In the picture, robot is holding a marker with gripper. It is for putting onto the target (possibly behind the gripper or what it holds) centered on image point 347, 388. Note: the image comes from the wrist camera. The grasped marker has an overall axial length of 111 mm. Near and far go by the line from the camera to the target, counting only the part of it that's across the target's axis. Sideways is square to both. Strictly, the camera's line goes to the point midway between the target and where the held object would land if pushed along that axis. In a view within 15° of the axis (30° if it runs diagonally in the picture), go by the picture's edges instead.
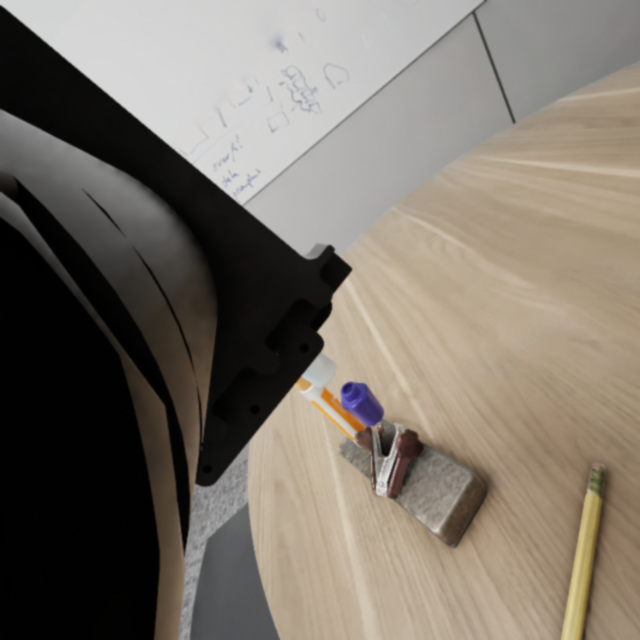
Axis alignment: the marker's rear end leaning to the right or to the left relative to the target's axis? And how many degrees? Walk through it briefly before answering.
Bottom at (326, 374)
10 mm back along its center line: (313, 365)
If it were straight, that would be at (315, 363)
The difference has a component of 3.0 px to the left
At about 1.81 px/mm, that's 3.0 / 1.81 = 1.7 mm
Its rear end leans asin(1.7 / 10) = 10° that way, so its bottom points to the right
Answer: left, 10°
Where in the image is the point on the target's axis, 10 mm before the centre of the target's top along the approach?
(337, 378)
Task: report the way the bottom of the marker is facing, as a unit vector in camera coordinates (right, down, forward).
[0.73, 0.56, 0.40]
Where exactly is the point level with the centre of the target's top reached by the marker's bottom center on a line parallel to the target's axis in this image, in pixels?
(342, 391)
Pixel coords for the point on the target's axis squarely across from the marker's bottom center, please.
(330, 371)
